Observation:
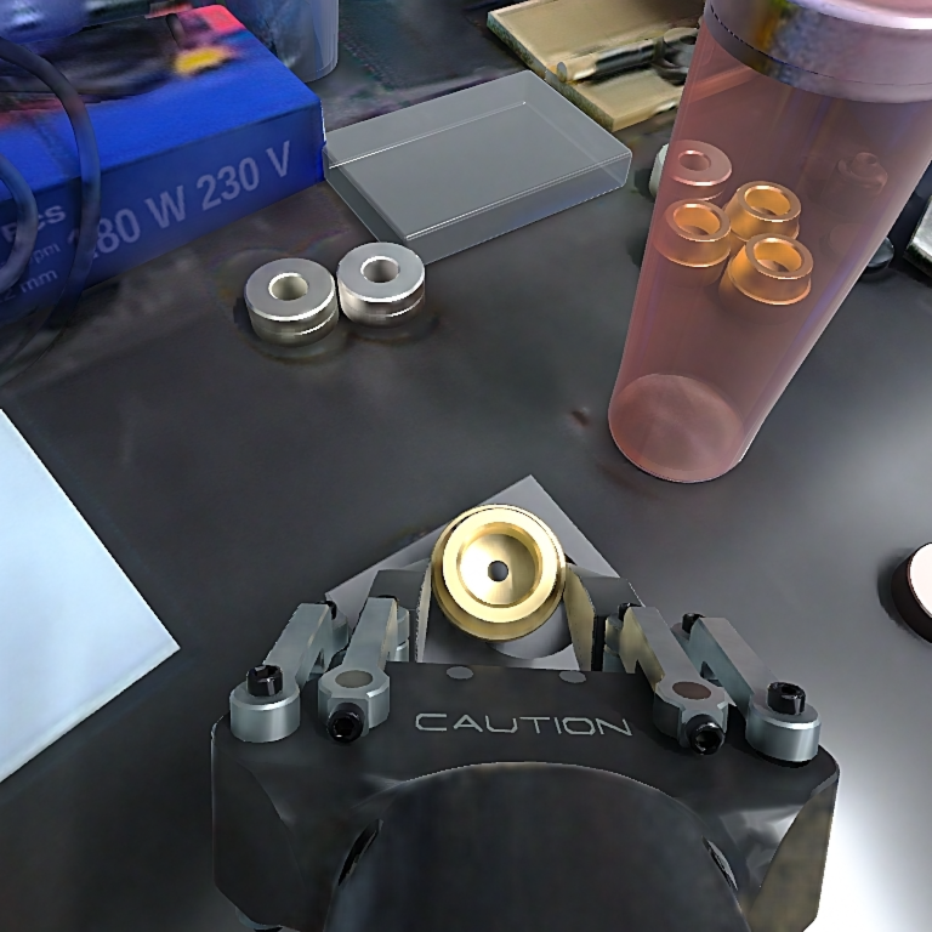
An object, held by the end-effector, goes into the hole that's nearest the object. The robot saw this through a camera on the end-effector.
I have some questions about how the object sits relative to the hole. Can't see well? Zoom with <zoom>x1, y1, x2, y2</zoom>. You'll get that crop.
<zoom>330, 450, 620, 740</zoom>
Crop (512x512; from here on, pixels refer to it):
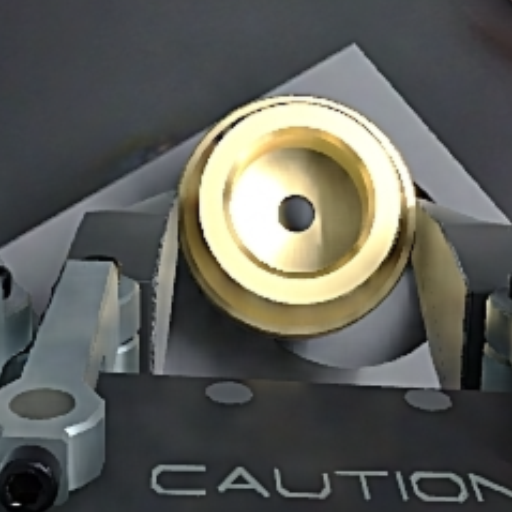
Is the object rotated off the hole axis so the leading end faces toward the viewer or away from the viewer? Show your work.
If it were straight, the object would be seen about 26° from end-on
It's seen about 8° from end-on
Its tail end leans 26 - 8 = 18° toward the viewer, so its leading end points away from the viewer
=> away
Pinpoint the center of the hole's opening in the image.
(346, 257)
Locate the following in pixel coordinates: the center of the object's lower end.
(292, 224)
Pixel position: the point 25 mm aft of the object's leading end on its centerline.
(298, 203)
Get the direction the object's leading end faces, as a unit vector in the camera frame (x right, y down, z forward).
[0.00, 0.27, 0.96]
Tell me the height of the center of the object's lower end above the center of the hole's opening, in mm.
9.2 mm
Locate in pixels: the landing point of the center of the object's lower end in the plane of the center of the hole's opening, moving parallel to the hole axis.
(289, 246)
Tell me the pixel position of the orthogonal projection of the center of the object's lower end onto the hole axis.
(351, 235)
